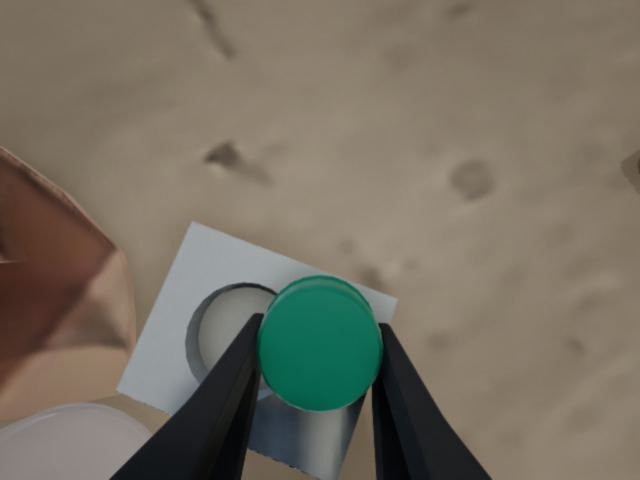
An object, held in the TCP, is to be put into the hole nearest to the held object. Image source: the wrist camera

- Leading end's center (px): (319, 330)
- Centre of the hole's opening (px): (242, 341)

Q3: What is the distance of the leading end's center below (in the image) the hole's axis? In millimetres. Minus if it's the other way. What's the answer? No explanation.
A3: -5.0

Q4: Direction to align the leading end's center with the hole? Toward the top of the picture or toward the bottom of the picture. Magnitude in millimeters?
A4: Down, 5.0 mm

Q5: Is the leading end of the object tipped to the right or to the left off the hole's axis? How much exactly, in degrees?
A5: Left, 1°
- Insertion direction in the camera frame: [0.02, 0.15, 0.99]

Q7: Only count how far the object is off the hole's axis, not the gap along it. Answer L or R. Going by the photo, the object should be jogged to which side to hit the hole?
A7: L

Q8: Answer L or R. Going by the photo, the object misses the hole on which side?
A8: R
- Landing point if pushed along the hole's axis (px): (320, 326)
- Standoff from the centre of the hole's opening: 8.4 mm
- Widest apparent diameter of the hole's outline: 122 px
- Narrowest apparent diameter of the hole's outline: 115 px

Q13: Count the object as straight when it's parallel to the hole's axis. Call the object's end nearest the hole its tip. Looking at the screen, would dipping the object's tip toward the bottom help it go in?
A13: Yes
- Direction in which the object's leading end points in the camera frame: [0.00, 0.02, 1.00]
